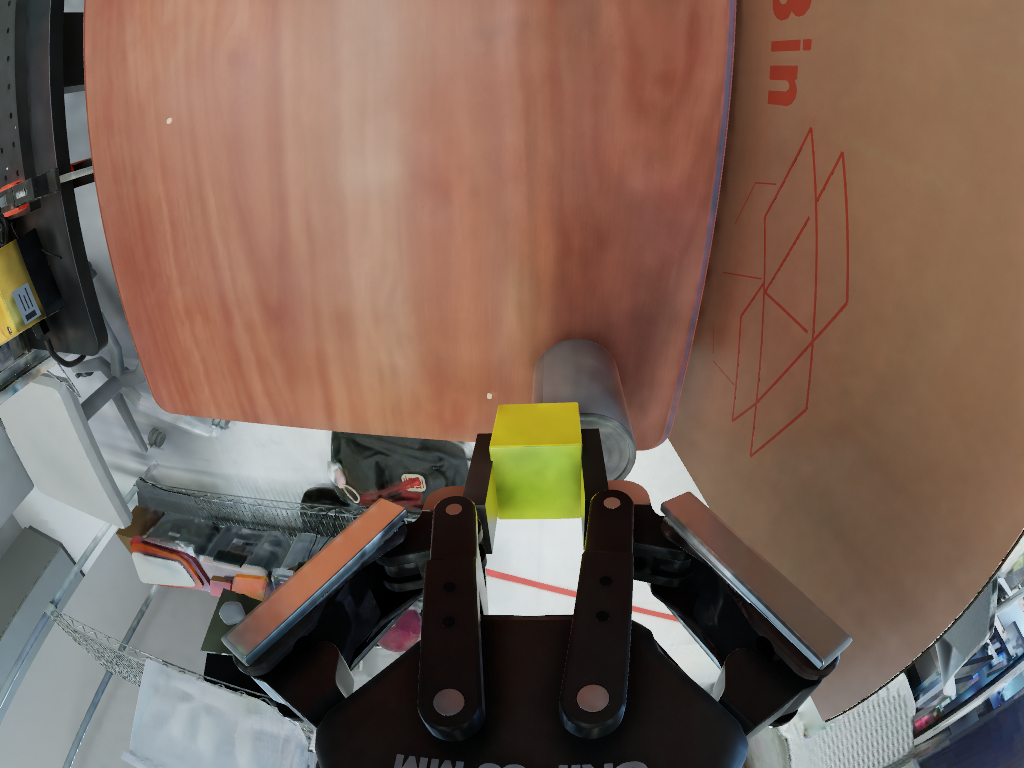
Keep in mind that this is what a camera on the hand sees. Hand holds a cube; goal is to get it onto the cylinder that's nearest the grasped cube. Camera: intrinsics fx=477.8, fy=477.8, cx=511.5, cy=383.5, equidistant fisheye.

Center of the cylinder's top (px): (582, 457)
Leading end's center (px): (540, 438)
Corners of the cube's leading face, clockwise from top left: (498, 403), (578, 401), (578, 470), (505, 472)
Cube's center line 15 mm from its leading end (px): (538, 461)
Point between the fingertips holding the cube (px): (538, 454)
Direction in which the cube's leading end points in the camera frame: [0.08, -0.43, 0.90]
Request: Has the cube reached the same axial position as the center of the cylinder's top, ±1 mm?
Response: No
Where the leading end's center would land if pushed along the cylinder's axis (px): (540, 430)
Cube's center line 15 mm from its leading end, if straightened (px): (539, 465)
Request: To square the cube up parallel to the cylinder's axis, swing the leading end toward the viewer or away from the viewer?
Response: Toward
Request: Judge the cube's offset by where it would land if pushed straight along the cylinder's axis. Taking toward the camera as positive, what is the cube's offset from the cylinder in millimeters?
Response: 14.3 mm
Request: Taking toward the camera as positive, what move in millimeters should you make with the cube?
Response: -14.3 mm
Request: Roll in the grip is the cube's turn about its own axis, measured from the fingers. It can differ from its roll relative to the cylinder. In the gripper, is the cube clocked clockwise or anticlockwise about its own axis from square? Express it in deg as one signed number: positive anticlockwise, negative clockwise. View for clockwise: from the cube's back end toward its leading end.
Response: 0
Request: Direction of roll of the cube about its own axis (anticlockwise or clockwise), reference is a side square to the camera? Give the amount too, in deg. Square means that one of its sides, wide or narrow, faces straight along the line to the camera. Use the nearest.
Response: 5° anticlockwise
